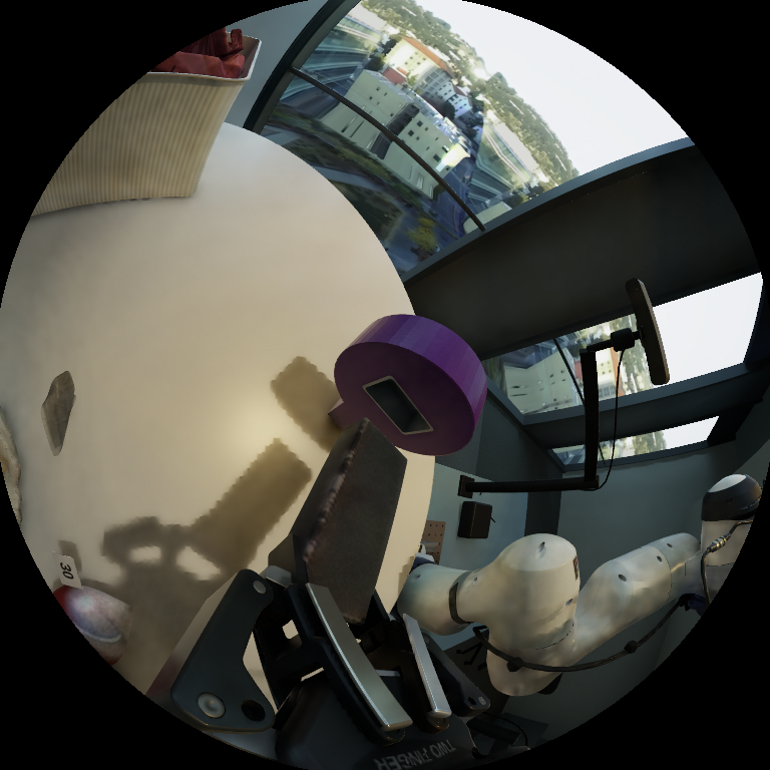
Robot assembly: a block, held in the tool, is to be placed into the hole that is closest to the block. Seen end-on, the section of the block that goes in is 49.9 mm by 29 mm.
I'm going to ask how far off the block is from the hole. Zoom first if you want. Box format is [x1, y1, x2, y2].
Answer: [190, 330, 490, 630]
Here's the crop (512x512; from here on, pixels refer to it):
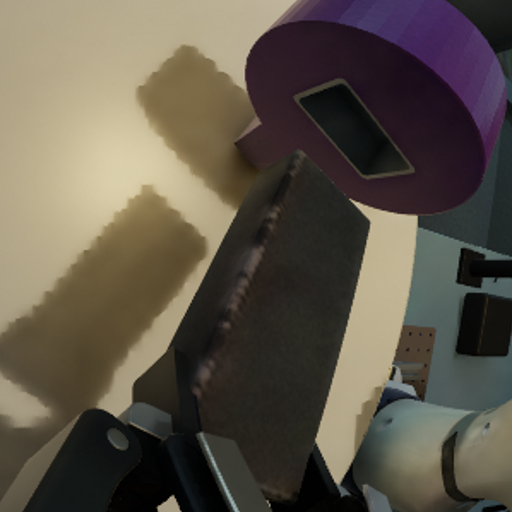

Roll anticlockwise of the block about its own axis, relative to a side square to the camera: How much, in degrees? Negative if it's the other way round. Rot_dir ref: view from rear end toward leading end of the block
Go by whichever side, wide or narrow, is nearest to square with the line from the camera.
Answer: -33

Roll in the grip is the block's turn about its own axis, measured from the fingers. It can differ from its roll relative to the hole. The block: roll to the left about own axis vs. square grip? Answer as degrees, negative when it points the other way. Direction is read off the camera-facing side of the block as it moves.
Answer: +2

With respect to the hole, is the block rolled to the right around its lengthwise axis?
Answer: no

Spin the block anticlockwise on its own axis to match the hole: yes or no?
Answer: no

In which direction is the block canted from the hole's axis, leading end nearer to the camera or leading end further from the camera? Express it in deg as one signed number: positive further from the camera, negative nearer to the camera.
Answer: +18

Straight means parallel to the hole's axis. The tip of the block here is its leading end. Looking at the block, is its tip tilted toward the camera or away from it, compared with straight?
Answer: away

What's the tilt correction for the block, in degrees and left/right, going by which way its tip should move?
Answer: 9° right

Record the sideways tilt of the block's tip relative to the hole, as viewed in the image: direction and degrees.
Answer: Left, 9°

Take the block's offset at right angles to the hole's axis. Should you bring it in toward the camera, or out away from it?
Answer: In toward the camera

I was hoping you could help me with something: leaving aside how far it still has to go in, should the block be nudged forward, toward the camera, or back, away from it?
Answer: forward

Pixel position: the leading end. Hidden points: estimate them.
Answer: (315, 195)

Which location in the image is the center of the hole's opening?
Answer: (354, 134)

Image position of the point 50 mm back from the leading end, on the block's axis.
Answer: (281, 288)

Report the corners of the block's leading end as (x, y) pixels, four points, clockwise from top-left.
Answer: (256, 171), (300, 146), (374, 218), (328, 237)

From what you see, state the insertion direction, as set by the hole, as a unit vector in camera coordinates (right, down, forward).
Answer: [0.47, -0.65, 0.60]

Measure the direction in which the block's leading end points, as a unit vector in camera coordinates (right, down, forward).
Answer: [0.23, -0.53, 0.81]

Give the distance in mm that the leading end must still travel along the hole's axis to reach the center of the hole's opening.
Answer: 37 mm

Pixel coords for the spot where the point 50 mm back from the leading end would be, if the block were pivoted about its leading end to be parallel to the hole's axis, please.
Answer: (254, 288)

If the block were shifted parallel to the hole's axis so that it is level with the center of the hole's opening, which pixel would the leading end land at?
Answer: (353, 137)
